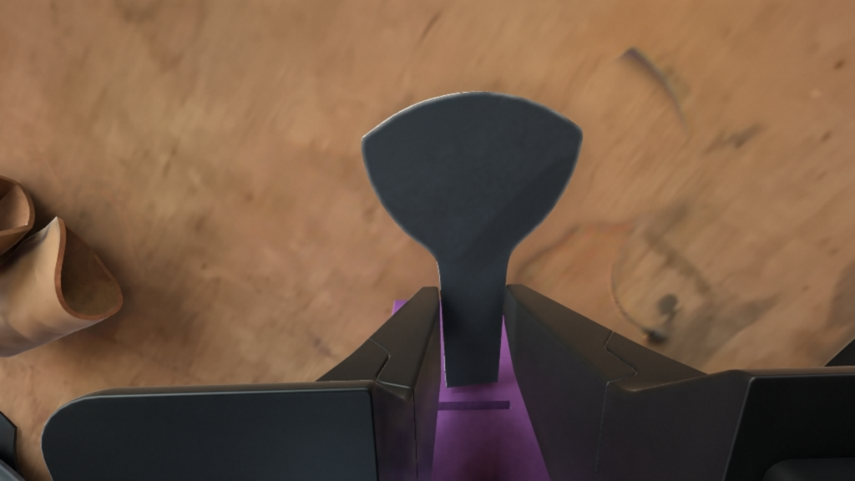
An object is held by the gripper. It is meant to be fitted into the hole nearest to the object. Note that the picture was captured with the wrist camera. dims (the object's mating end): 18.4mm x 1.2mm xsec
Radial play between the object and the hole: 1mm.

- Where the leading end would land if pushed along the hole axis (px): (471, 389)
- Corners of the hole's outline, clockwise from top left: (430, 402), (509, 400), (512, 409), (430, 410)
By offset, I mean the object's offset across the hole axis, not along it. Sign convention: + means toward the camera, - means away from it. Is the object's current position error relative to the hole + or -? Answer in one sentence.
The error is -.
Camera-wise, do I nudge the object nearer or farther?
nearer
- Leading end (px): (471, 383)
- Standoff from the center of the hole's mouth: 1.8 mm
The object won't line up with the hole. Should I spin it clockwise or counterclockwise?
Spin it 8.0° clockwise.
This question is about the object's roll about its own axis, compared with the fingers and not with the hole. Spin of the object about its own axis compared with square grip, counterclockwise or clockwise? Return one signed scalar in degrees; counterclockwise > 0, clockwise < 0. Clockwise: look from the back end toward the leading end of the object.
6.7
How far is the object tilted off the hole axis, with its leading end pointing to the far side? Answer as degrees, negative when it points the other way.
0.3
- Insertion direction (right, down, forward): [0.03, 0.94, 0.34]
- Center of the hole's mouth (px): (470, 405)
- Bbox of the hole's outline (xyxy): [430, 400, 512, 410]
